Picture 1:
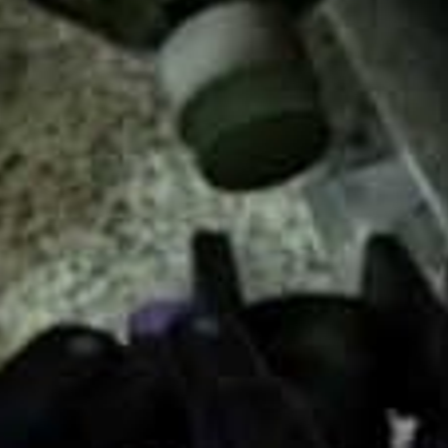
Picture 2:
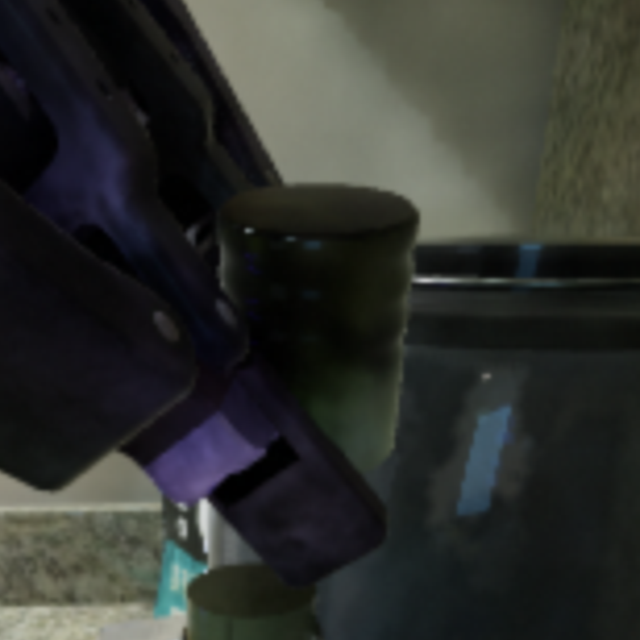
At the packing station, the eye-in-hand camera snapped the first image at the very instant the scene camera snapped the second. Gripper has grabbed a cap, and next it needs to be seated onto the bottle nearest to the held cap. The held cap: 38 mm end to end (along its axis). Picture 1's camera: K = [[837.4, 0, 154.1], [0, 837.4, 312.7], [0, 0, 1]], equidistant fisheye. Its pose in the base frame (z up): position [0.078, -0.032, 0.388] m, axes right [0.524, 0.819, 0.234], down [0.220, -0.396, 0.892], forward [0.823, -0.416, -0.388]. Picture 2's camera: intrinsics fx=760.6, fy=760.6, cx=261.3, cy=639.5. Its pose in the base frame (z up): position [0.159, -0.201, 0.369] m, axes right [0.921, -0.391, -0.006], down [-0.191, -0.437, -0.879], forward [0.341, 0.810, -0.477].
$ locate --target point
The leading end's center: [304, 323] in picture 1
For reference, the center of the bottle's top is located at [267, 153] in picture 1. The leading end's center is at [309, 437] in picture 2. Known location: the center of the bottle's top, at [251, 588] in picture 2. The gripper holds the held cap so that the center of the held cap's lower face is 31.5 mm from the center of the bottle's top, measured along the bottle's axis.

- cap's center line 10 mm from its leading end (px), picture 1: [307, 374]
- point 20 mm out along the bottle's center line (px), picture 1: [299, 242]
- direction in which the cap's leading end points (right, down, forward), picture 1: [0.00, -0.93, 0.37]
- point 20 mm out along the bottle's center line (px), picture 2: [250, 494]
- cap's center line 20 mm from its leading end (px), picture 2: [313, 327]
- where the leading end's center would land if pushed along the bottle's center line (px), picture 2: [306, 593]
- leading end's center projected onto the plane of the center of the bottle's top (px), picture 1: [257, 186]
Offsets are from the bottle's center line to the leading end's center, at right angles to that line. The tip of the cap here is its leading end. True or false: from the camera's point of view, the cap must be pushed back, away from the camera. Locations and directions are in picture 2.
True
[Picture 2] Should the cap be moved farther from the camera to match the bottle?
Yes
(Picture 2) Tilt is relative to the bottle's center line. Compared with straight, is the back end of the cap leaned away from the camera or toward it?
Toward the camera
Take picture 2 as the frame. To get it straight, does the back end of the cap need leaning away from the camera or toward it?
Away from the camera
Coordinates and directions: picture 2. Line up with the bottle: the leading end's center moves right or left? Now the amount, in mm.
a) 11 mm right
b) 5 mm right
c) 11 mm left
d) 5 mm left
c
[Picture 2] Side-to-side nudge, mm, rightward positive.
-11 mm
